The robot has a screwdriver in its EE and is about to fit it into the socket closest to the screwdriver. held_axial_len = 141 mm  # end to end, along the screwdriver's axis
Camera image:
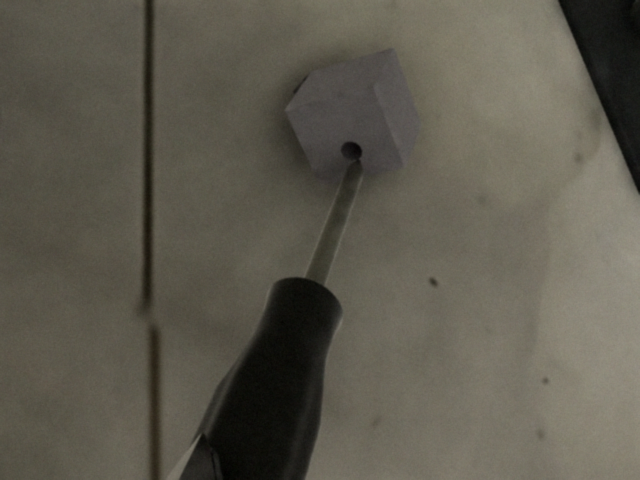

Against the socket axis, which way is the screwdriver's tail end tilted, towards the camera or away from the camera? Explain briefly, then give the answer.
Leading end at (358, 161)
50 mm back along its center line: (318, 269)
If it were straight, that would be at (305, 275)
The difference has a component of 10.6 px towards the camera
At about 3.11 px/mm, that's 10.6 / 3.11 = 3.4 mm
Its tail end leans asin(3.4 / 50) = 4° that way, so its leading end points away from the camera
=> towards

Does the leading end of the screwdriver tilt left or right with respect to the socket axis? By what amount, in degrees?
left, 2°

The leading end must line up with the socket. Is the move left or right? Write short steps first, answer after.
Leading end at (358, 161), socket at (351, 151)
Gap along the axis ≈ 3.0 mm
Pushed straight in, it lands at (361, 155)
Its miss has a component of 10.7 px right
Scale that way ≈ 3.48 px/mm
Offset = 10.7 / 3.48 = 3.1 mm
=> left
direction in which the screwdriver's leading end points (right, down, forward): [0.23, -0.58, 0.78]
